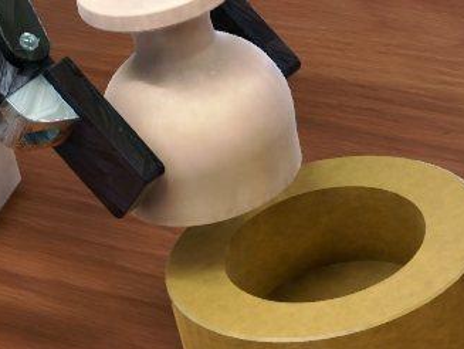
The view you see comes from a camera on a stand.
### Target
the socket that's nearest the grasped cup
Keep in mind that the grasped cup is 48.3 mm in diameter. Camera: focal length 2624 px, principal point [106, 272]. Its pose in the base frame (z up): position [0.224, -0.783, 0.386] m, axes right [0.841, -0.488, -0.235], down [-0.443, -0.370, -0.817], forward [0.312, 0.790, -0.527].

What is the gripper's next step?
Shift the grasped cup 23.2 mm right and 15.3 mm toward the camera. Then guide it straight in.
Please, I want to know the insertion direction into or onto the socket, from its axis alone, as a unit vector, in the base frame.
[0.00, 0.00, -1.00]
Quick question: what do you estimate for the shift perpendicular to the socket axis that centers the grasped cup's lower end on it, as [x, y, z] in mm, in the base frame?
[14.2, -23.9, 0.0]
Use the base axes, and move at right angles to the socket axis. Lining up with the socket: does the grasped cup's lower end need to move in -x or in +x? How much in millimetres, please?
+x, 14.2 mm
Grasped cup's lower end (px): [211, 176]
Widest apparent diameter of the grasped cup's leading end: 184 px
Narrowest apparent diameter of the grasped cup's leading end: 90 px
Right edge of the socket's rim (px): [424, 218]
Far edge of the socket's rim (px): [309, 191]
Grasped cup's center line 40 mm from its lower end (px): [173, 37]
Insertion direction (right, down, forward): [0.23, 0.82, 0.53]
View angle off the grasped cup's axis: 61°
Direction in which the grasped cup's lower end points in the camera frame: [0.25, 0.82, 0.51]
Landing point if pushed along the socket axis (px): [225, 233]
